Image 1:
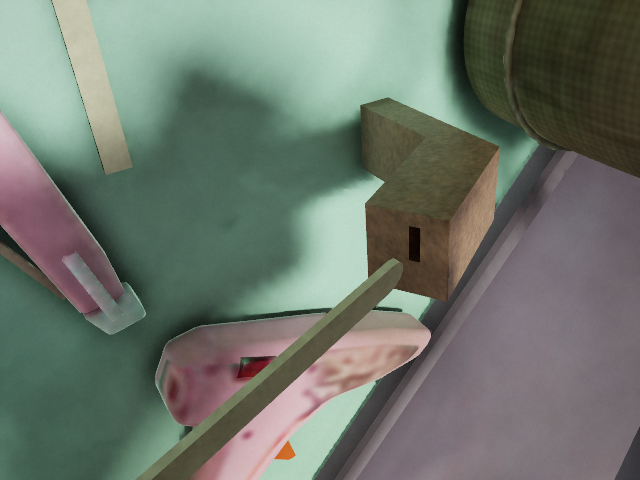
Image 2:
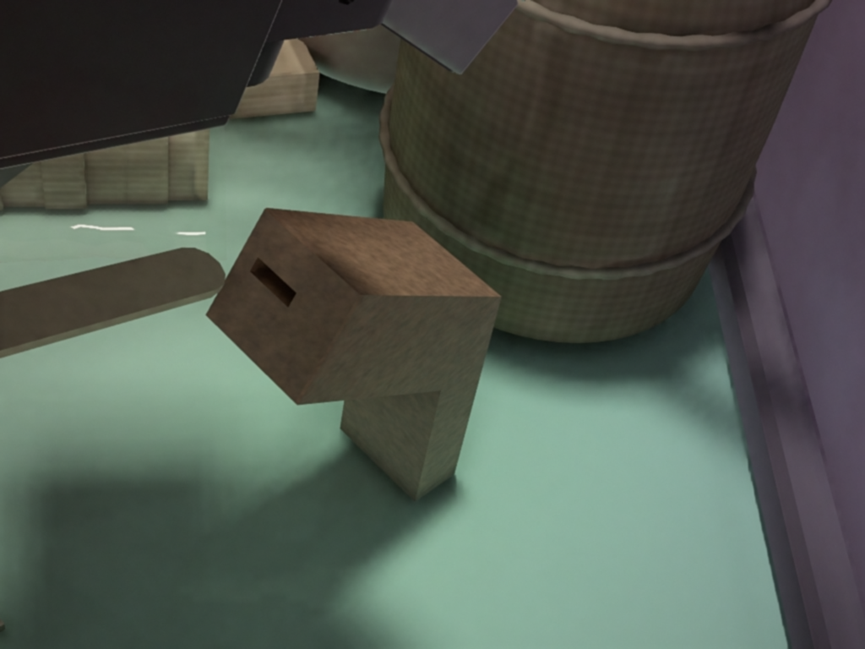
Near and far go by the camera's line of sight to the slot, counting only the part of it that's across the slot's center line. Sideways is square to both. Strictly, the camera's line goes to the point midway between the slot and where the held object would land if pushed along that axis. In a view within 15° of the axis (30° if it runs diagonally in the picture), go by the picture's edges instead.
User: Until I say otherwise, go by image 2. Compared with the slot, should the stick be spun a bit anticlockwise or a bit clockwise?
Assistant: anticlockwise

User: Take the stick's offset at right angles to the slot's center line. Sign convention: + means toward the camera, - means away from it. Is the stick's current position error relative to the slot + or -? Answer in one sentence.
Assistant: The error is -.

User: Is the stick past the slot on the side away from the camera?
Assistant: Yes

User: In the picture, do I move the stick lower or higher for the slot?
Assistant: Move it lower in the picture.

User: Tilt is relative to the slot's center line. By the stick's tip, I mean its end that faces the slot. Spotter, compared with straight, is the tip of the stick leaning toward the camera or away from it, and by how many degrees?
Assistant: Toward the camera, 5°

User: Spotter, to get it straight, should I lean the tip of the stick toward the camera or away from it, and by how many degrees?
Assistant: Away from the camera, 5°

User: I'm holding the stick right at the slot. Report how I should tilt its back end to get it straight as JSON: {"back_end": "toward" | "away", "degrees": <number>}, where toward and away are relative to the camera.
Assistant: {"back_end": "toward", "degrees": 5}

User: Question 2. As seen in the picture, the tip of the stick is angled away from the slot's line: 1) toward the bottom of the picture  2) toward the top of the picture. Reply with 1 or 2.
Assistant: 2

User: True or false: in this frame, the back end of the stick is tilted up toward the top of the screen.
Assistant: False
